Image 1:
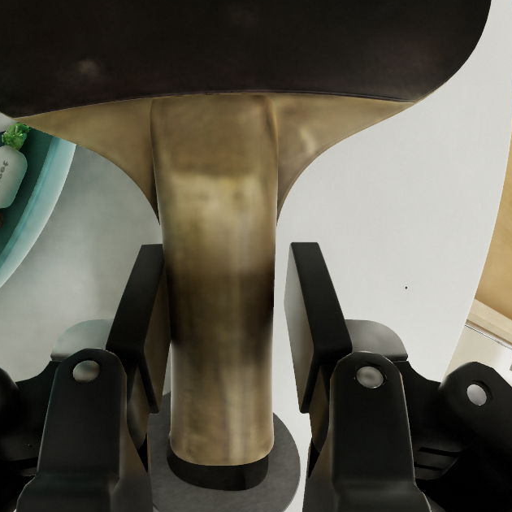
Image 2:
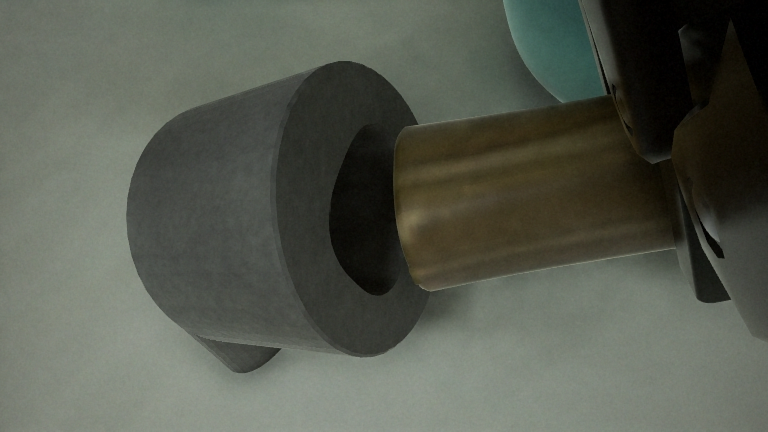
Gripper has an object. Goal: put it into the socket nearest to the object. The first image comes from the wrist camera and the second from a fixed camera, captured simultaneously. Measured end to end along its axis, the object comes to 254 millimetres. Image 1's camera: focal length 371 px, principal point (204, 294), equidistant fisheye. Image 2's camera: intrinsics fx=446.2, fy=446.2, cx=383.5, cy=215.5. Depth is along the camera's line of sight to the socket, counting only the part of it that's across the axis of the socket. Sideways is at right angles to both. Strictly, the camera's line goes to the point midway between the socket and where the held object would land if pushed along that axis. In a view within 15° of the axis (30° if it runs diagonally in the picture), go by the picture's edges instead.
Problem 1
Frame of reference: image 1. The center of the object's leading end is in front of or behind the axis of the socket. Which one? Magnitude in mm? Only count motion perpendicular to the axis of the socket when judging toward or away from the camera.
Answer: Behind, 1 mm
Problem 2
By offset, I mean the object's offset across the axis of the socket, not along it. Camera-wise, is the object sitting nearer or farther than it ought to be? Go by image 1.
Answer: farther
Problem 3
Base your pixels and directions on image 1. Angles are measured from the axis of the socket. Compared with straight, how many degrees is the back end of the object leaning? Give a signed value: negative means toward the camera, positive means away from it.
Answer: +5°
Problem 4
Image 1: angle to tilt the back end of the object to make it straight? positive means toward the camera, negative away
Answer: +5°
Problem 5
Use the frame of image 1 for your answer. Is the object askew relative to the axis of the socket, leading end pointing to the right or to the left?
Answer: Right
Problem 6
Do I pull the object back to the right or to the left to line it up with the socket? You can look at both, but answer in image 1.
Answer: right
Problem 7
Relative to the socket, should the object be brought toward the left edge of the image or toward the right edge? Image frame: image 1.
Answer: It should be brought toward the right edge.
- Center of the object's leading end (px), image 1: (222, 438)
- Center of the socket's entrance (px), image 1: (218, 451)
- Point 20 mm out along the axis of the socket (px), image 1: (234, 419)
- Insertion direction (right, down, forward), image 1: [-0.21, 0.79, 0.57]
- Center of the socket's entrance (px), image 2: (379, 207)
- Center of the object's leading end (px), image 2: (409, 208)
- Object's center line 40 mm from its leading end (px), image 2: (619, 171)
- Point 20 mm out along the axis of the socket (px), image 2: (469, 198)
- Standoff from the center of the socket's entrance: 6 mm
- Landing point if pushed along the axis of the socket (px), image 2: (384, 210)
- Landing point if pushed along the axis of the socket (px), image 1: (217, 447)
